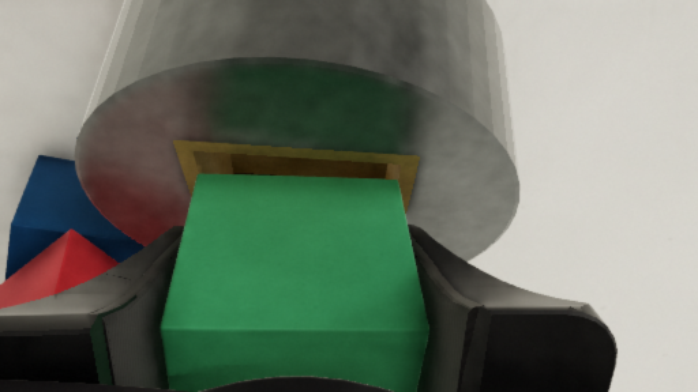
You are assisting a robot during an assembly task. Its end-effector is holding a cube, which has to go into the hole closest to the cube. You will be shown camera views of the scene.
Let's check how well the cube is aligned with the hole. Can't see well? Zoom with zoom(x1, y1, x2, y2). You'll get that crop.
zoom(90, 32, 450, 392)
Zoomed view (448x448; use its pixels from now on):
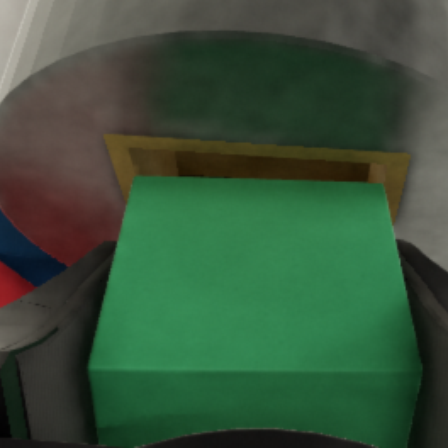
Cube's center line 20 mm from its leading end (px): (255, 340)

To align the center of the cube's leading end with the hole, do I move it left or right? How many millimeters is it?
0.4 mm left
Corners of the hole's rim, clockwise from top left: (127, 147), (387, 164), (364, 278), (162, 265)
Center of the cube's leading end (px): (257, 272)
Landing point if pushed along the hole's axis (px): (262, 220)
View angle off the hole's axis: 61 degrees

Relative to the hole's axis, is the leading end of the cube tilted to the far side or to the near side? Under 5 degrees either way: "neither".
Far side

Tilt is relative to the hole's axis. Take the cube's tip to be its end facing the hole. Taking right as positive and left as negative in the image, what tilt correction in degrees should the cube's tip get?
3°
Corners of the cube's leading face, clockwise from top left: (133, 173), (384, 181), (358, 354), (148, 351)
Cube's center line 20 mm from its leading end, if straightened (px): (248, 361)

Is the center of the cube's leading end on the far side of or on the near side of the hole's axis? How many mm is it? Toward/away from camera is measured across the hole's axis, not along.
0.5 mm to the near side
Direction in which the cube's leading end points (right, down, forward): [-0.05, -0.59, 0.81]
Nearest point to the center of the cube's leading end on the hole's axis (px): (255, 273)
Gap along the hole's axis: 13.2 mm
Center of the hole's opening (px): (260, 221)
